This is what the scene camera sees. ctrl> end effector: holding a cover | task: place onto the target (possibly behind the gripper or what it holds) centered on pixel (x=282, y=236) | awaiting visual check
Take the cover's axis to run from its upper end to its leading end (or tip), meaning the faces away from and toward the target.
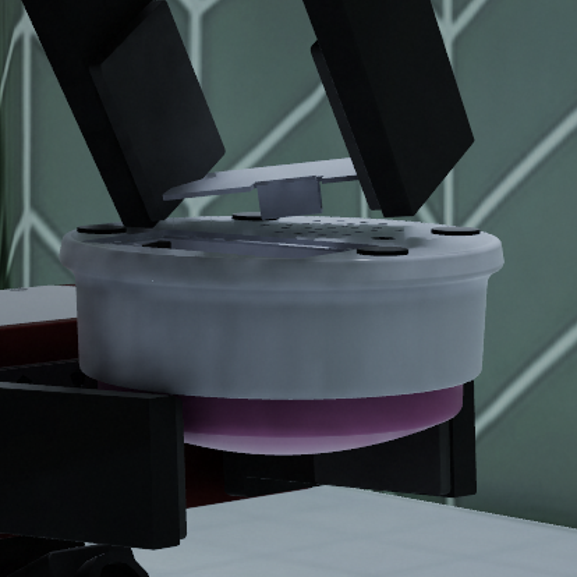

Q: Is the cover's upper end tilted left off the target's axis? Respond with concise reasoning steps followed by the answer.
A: Leading end at [292, 216]
10 mm back along its center line: [285, 166]
If it were straight, that would be at [293, 165]
The difference has a component of 7.4 px left
At about 5.1 px/mm, that's 7.4 / 5.1 = 1.5 mm
Its upper end leans asin(1.5 / 10) = 9° that way, so its leading end points right
=> Yes
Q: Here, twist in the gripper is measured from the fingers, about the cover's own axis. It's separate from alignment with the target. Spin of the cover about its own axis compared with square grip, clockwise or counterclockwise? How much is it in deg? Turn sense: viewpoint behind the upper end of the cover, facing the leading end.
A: Counterclockwise, 25 deg
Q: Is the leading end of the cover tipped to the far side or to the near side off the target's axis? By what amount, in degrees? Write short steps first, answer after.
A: If it were straight, the cover would be seen about 84° from end-on
It's seen about 83° from end-on
Its upper end leans 84 - 83 = 1° to the near side, so its leading end points to the far side
=> Far side, 1 deg
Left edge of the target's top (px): [62, 231]
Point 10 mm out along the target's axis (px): [283, 185]
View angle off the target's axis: 84 deg
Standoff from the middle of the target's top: 3.6 mm
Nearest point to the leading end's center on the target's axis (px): [283, 217]
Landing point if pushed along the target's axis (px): [292, 234]
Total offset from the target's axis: 3.7 mm
